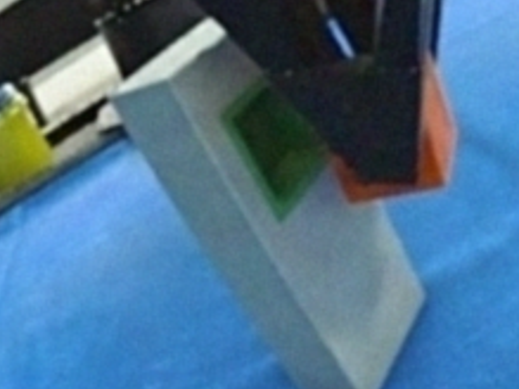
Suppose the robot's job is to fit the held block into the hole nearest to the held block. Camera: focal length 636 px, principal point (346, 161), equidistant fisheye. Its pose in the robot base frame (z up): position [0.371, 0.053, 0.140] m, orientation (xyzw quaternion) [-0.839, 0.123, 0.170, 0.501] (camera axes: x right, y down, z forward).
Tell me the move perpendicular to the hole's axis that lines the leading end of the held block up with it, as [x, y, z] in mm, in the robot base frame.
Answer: [-2.2, -3.8, 5.2]
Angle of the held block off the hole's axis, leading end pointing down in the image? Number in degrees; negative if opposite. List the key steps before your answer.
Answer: Leading end at (343, 135)
20 mm back along its center line: (419, 119)
If it were straight, that would be at (413, 125)
The difference has a component of 4.5 px up in the image
At about 4.29 px/mm, that's 4.5 / 4.29 = 1.0 mm
Its back end leans asin(1.0 / 20) = 3° that way, so its leading end points down in the image
Final answer: 3
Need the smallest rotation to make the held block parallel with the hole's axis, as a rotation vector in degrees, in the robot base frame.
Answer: [-2, -3, -13]
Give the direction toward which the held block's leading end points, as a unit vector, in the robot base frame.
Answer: [-0.96, 0.29, 0.06]
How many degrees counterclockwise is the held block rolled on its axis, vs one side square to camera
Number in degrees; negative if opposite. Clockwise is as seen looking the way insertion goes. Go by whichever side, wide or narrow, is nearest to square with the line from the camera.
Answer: 26
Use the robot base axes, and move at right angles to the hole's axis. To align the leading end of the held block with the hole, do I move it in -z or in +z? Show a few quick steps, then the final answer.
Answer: Move down in the image ≈ -2.4 mm, along [-0.24, -0.42, -0.87]
Move away from the camera ≈ -6.4 mm, along [0.43, 0.76, -0.49]
z: -2.4 × -0.87 + -6.4 × -0.49 = 5.2 mm
Final answer: +z
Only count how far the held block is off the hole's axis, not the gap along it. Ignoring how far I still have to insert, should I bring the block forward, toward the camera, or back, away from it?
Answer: I should bring it forward.
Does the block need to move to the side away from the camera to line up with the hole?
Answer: No
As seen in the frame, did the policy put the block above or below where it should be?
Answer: Below
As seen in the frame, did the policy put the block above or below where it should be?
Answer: Below
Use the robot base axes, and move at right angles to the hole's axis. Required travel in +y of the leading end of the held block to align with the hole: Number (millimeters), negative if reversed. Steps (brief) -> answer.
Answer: Move down in the image ≈ -2.4 mm, along [-0.24, -0.42, -0.87]
Move away from the camera ≈ -6.4 mm, along [0.43, 0.76, -0.49]
y: -2.4 × -0.42 + -6.4 × 0.76 = -3.9 mm
Final answer: -3.9
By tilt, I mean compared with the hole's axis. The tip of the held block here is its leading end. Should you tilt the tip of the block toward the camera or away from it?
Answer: away
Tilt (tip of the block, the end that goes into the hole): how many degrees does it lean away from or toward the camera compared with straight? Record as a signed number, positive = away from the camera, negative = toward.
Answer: -13°
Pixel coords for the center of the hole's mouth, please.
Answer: (283, 135)
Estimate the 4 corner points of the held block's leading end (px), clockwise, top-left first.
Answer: (337, 69), (370, 151), (348, 206), (309, 116)
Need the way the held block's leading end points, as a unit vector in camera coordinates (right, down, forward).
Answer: [-0.91, 0.18, 0.38]
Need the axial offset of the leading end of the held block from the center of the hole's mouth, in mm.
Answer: 13.5 mm
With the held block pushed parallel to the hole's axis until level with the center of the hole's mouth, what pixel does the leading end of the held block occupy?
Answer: (301, 142)
